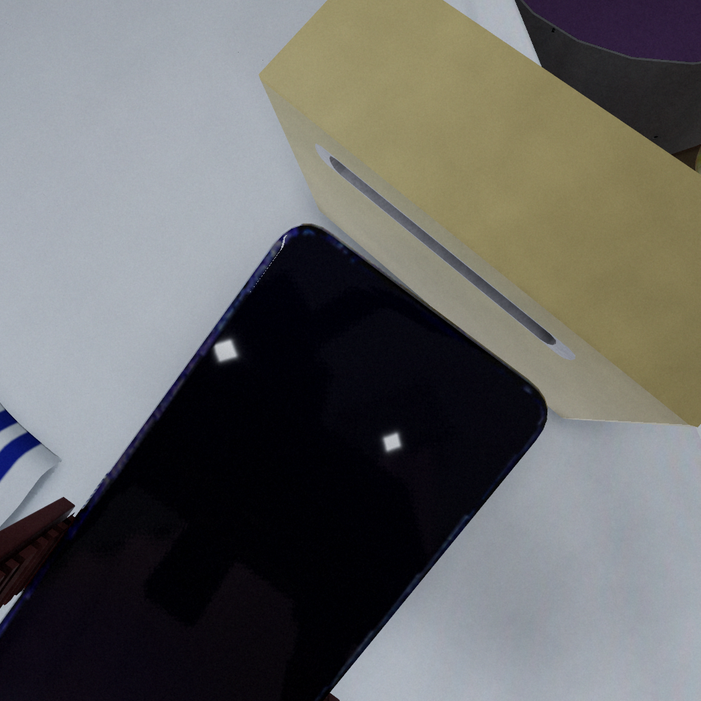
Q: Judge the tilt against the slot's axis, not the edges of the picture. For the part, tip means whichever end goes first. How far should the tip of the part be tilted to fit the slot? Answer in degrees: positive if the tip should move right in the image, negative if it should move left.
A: +5°
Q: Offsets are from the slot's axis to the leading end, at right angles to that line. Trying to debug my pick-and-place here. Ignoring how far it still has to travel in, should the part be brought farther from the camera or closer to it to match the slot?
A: Farther
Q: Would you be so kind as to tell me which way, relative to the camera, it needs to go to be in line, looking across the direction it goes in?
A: Away from the camera
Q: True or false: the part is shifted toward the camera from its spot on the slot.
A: True
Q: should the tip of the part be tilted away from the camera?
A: yes
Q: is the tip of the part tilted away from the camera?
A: no
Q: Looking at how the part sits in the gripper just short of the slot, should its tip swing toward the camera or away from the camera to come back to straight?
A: Its tip should swing 5° away from the camera.
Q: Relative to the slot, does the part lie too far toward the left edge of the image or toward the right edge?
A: It lies too far toward the right edge.
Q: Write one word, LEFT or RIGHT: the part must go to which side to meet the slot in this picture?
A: LEFT
